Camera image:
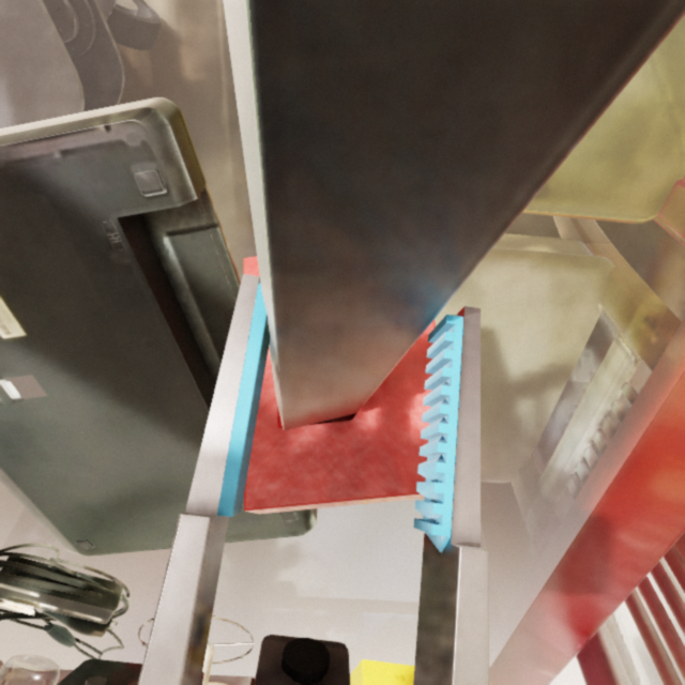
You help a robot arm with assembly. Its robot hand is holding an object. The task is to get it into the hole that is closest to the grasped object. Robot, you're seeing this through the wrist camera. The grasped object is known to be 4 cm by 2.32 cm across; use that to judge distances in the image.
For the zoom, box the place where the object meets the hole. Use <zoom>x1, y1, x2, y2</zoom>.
<zoom>110, 170, 480, 540</zoom>
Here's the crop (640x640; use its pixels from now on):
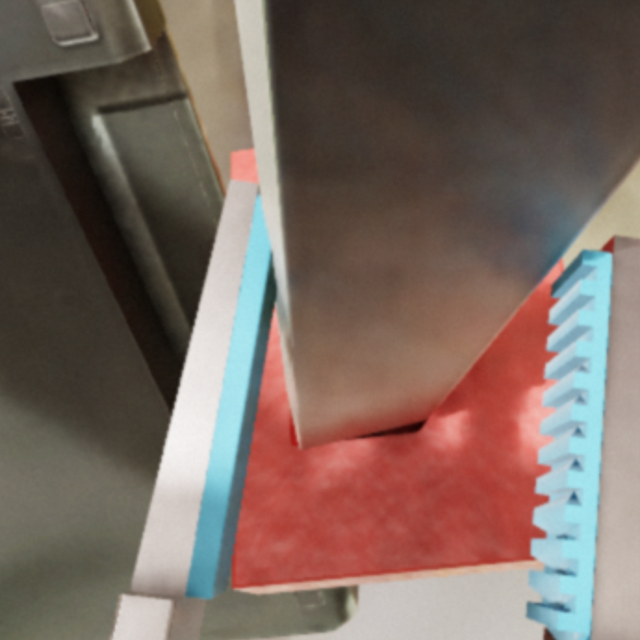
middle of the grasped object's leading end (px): [366, 389]
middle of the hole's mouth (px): [363, 394]
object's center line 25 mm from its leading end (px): [373, 368]
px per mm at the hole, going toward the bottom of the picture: 3.6
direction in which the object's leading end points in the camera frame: [-0.10, 0.29, 0.95]
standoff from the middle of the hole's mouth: 9 mm
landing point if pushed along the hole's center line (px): [372, 398]
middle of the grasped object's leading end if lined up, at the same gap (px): [356, 384]
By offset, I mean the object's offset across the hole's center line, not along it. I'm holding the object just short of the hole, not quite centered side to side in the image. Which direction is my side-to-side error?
Rightward.
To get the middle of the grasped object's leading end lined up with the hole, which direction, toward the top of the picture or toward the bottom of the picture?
up
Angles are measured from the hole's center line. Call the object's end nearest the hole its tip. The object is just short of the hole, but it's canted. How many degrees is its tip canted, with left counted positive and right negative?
+14°
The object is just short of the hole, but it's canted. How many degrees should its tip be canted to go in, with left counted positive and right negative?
-14°
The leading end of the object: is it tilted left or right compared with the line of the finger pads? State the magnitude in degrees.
1 degree left
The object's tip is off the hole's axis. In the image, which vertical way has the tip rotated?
Up
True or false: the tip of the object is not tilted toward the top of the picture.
False
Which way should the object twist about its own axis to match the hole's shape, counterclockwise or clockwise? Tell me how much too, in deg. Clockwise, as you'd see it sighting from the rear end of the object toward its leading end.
10 degrees clockwise
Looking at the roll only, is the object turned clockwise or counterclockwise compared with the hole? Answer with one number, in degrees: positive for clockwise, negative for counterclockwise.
-10
